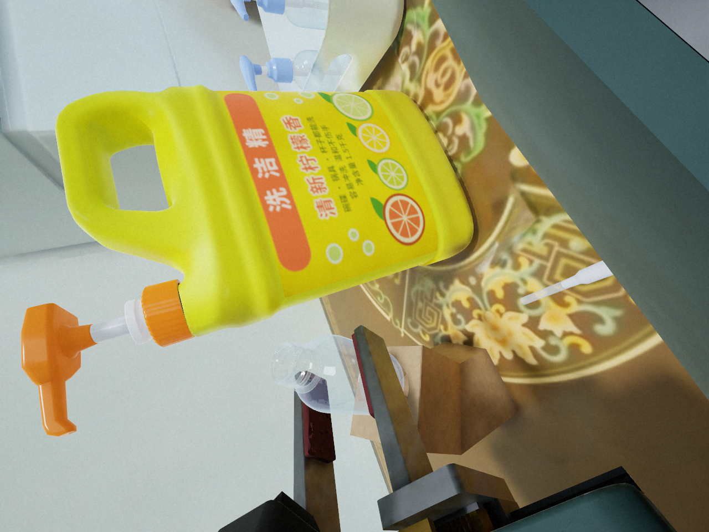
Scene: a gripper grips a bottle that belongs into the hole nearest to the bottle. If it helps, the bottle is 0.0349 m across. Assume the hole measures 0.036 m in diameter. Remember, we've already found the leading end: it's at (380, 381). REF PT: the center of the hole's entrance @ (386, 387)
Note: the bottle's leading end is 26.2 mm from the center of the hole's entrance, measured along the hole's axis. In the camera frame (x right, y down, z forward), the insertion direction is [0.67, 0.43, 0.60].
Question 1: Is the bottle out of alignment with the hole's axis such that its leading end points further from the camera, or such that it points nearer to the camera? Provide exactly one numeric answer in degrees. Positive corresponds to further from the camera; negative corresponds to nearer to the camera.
+6

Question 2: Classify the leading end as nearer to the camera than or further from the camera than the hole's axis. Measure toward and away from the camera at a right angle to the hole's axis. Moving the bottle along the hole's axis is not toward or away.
Nearer

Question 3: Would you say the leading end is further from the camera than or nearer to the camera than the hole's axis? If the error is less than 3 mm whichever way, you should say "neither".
Nearer

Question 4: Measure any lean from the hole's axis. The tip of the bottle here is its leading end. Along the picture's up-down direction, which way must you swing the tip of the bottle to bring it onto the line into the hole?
Downward

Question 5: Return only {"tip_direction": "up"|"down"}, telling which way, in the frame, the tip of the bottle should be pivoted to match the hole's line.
{"tip_direction": "down"}

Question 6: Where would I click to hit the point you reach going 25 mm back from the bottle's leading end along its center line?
(354, 376)

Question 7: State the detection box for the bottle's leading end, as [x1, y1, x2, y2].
[357, 352, 405, 414]

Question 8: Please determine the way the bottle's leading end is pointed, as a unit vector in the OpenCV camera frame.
[0.61, 0.39, 0.69]

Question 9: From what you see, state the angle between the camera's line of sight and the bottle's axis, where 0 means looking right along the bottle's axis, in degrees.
33°

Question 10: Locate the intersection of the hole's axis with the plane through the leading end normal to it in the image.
(360, 379)

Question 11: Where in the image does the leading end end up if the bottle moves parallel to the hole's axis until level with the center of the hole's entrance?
(405, 389)
